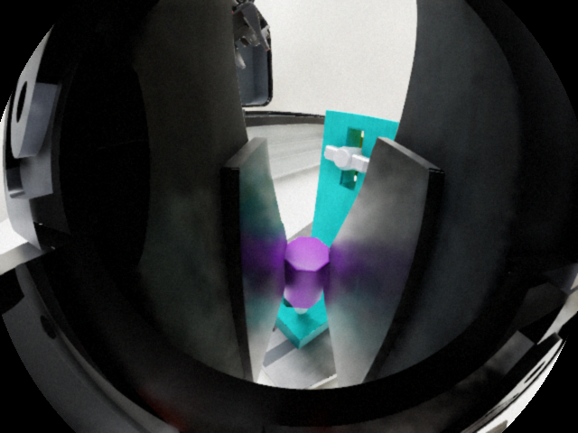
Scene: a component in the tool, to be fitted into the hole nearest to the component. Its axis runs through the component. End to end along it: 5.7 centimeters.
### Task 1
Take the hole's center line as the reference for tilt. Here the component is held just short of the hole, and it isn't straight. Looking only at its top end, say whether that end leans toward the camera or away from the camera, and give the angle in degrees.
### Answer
Toward the camera, 12°
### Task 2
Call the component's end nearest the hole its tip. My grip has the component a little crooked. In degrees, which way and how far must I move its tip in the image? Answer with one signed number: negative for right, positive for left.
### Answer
2°
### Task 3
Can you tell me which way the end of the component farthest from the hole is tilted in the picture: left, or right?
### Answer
Left
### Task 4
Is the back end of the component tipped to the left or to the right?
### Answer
left
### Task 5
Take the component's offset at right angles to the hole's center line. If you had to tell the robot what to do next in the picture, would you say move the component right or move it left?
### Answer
I'd say move it left.
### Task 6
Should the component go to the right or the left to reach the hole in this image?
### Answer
The left
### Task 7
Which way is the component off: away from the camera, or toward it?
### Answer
toward
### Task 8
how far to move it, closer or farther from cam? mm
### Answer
farther, 8.8 mm
